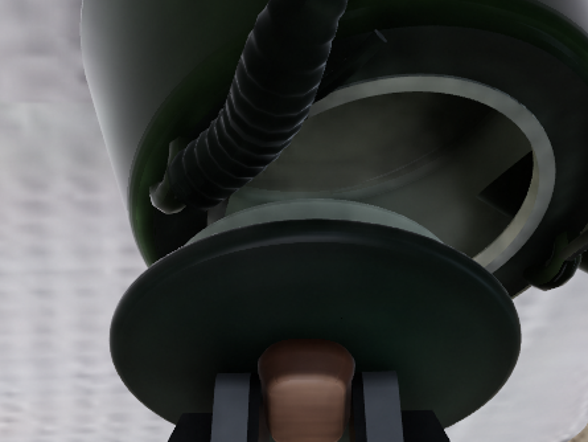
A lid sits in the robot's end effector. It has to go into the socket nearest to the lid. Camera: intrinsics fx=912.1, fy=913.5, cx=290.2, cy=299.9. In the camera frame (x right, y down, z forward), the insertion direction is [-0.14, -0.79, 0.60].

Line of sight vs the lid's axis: 54°
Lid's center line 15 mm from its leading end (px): (314, 375)
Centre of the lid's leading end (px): (313, 294)
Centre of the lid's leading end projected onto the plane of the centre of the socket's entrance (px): (300, 229)
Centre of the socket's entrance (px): (382, 218)
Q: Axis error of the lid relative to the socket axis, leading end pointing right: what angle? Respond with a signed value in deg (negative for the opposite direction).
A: 9
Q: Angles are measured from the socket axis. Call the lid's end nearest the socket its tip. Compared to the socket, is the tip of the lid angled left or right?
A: Right.
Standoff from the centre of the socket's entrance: 14 mm
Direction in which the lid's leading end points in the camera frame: [0.01, -0.81, 0.59]
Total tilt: 9°
